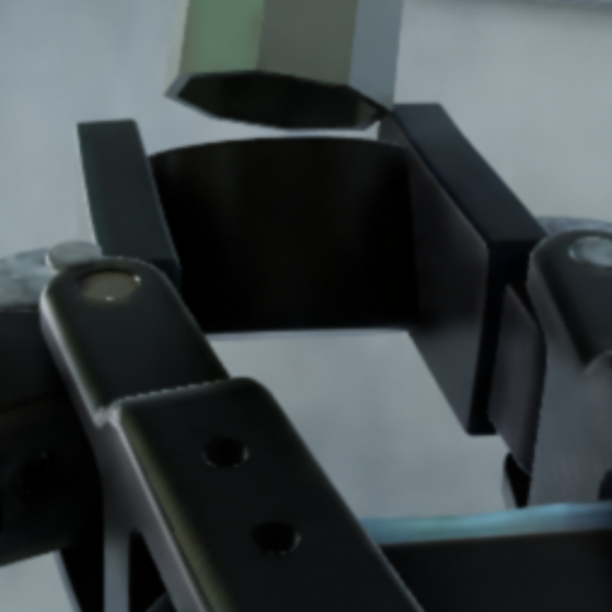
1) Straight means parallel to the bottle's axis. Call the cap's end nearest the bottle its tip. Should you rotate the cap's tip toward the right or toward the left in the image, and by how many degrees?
Toward the right, 9.4°
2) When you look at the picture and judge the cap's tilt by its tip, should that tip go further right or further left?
The tip should go further right.
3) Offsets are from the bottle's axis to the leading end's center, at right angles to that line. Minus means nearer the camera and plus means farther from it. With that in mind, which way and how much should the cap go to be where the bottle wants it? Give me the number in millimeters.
-3.5 mm
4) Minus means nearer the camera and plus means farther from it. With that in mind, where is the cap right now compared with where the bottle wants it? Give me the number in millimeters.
+3.5 mm
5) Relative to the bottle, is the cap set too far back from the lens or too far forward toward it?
Too far back from the lens, 3.5 mm.
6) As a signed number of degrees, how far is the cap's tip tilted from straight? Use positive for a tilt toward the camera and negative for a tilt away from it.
+4.2°
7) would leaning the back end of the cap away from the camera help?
no
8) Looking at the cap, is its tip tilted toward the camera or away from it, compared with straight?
toward
